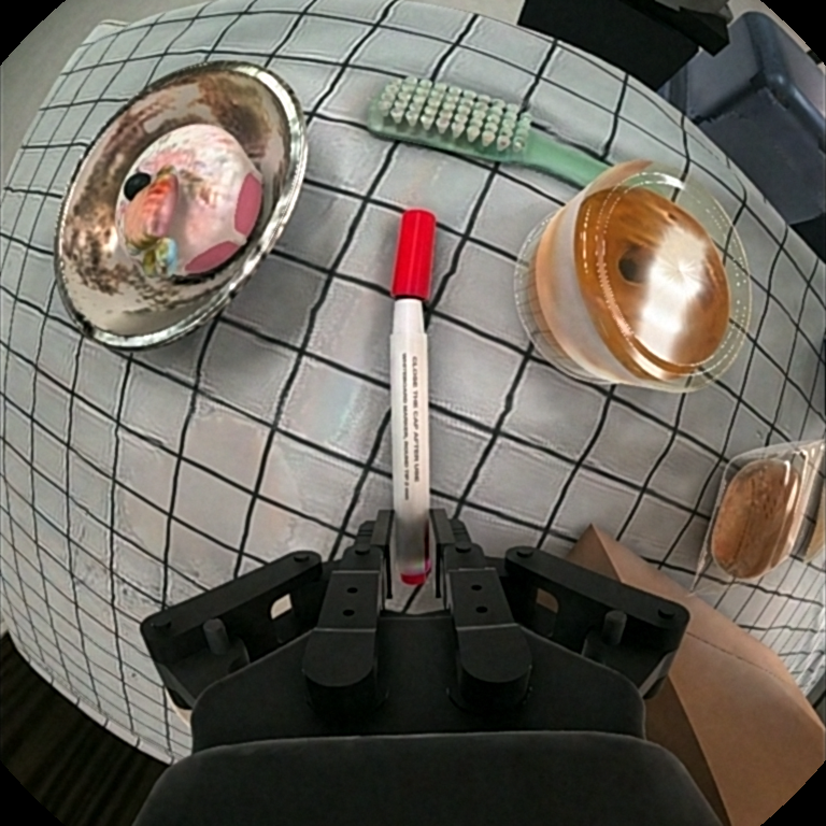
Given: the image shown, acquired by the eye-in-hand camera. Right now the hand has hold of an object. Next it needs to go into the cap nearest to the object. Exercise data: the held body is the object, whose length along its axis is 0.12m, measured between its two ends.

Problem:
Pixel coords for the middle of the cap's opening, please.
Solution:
(409, 297)
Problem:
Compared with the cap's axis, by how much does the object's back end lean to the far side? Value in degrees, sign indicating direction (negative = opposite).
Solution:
-7
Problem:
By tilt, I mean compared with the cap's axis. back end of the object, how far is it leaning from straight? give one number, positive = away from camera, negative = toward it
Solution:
-7°
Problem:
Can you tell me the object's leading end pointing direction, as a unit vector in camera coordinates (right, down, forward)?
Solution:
[-0.02, -1.00, -0.04]
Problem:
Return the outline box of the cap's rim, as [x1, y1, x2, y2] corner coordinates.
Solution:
[393, 294, 425, 300]
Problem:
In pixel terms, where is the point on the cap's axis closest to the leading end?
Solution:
(409, 302)
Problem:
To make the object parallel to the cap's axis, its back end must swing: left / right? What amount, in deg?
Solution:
Left, 7°
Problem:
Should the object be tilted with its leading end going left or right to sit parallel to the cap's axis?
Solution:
Right
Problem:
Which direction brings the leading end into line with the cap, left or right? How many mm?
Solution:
0 mm
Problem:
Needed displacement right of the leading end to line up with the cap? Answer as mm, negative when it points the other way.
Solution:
0
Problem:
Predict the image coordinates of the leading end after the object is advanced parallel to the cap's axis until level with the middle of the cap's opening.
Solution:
(408, 297)
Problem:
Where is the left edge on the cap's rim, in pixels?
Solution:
(393, 296)
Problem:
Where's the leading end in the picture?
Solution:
(408, 301)
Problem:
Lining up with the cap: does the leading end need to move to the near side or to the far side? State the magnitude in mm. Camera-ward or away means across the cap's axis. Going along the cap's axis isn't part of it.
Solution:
Can't tell exactly from this view: somewhere between 2 mm to the near side and 12 mm to the far side. I'd look again from closer, or from another side.
